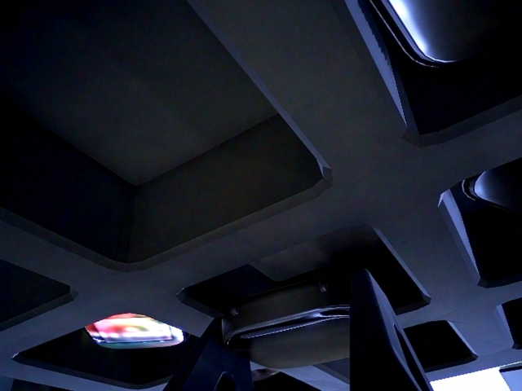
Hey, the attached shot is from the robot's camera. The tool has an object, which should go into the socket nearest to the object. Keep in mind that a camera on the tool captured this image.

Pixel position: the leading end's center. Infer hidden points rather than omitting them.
(304, 306)
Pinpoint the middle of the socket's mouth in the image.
(313, 300)
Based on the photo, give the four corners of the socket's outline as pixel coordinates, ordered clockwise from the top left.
(168, 294), (369, 218), (435, 304), (279, 348)
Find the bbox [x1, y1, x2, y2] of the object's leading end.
[216, 264, 375, 336]
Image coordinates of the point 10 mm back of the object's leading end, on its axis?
(310, 339)
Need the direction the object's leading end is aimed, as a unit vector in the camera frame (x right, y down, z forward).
[-0.12, -0.82, 0.56]
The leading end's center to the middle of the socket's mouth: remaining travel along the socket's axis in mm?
3 mm
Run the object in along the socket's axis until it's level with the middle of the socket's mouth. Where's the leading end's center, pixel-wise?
(302, 296)
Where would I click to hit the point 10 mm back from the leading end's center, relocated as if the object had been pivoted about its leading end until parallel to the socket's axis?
(309, 339)
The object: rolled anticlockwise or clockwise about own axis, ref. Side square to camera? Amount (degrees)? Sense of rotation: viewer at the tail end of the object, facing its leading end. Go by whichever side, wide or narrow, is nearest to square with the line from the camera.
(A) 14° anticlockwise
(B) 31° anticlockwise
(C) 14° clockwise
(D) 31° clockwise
A
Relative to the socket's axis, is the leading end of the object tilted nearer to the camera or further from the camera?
Nearer
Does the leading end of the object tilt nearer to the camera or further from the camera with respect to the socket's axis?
Nearer
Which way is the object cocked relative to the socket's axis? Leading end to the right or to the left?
Left
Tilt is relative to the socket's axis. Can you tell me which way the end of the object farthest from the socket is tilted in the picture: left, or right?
Right
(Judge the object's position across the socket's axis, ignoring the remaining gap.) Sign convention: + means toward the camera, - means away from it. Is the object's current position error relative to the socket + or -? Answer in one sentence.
The error is +.
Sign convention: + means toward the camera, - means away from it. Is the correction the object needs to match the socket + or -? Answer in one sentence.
The correction is -.
